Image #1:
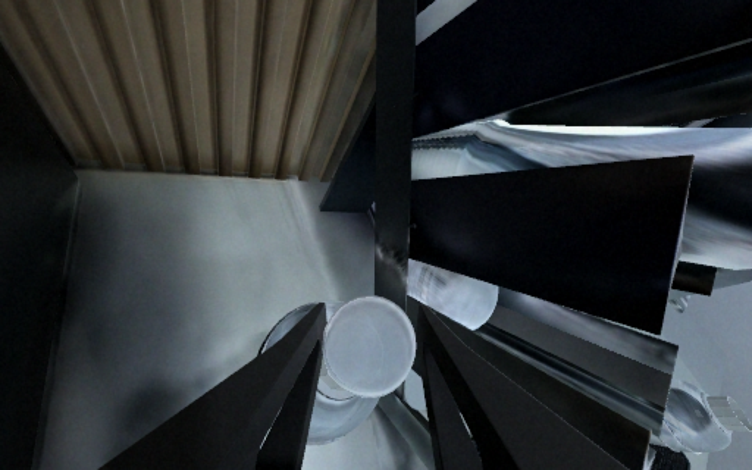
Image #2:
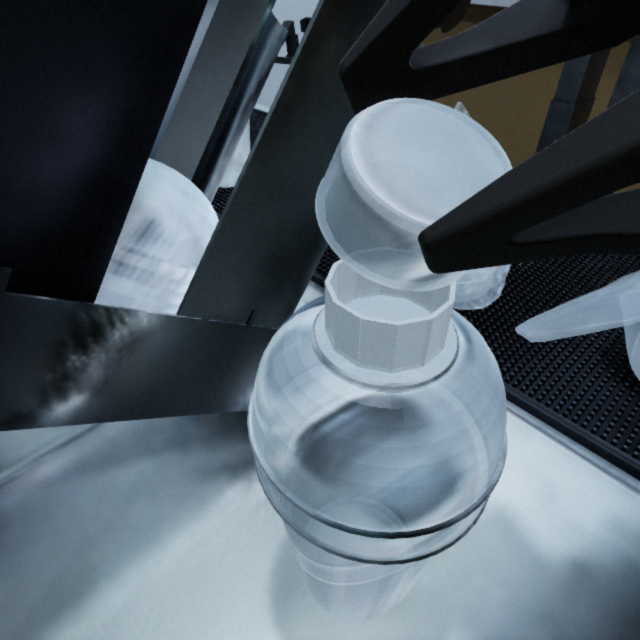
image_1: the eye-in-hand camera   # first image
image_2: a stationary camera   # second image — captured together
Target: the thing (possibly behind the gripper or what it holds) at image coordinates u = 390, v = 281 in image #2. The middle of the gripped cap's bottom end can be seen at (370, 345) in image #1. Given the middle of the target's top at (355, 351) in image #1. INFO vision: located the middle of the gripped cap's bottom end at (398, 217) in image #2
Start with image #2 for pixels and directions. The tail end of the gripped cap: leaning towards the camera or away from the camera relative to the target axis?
Towards
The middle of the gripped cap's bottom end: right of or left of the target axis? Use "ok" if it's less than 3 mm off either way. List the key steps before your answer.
Leading end at (398, 217), target at (390, 281)
Gap along the axis ≈ 20.0 mm
Pushed straight on, it lands at (391, 282)
Its miss has a component of 1.4 px right
Scale that way ≈ 3.63 px/mm
Offset = 1.4 / 3.63 = 0.4 mm
So: ok
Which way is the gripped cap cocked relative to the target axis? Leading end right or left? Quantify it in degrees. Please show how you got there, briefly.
Leading end at (398, 217)
20 mm back along its center line: (431, 155)
If it were straight, that would be at (407, 134)
The difference has a component of 25.5 px right
At about 4.72 px/mm, that's 25.5 / 4.72 = 5.4 mm
Its tail end leans asin(5.4 / 20) = 16° that way, so its leading end points left
So: 16 deg left
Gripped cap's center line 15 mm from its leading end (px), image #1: (371, 341)
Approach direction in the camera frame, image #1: [-0.46, 0.50, 0.74]
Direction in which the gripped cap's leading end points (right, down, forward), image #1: [-0.04, 0.50, 0.86]
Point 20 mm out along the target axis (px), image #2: (397, 216)
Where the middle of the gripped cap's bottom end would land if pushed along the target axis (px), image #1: (354, 351)
